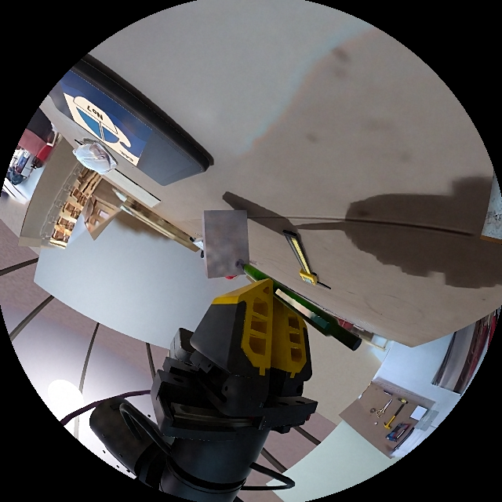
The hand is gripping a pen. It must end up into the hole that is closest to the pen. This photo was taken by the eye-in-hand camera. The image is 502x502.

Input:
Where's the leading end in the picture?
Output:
(241, 263)
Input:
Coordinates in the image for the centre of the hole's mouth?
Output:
(239, 263)
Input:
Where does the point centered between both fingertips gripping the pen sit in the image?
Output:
(271, 283)
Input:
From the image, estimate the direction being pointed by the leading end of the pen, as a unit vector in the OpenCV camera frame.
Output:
[-0.36, -0.16, 0.92]
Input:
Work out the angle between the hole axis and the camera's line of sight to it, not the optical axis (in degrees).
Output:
18.1°
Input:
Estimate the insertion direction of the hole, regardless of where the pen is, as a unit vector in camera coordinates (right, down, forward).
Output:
[-0.36, -0.03, 0.93]
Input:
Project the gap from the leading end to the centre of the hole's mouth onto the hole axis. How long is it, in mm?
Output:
Hard to tell at this size: roughly 0 to 19 mm. A closer look would settle it.
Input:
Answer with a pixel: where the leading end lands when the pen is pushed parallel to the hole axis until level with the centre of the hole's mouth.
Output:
(239, 263)
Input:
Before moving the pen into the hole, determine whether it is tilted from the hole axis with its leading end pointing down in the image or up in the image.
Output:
Up
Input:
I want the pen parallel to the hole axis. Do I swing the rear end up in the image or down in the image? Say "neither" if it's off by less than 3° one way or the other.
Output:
Up
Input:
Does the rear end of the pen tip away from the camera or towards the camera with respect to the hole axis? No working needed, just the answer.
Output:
Away
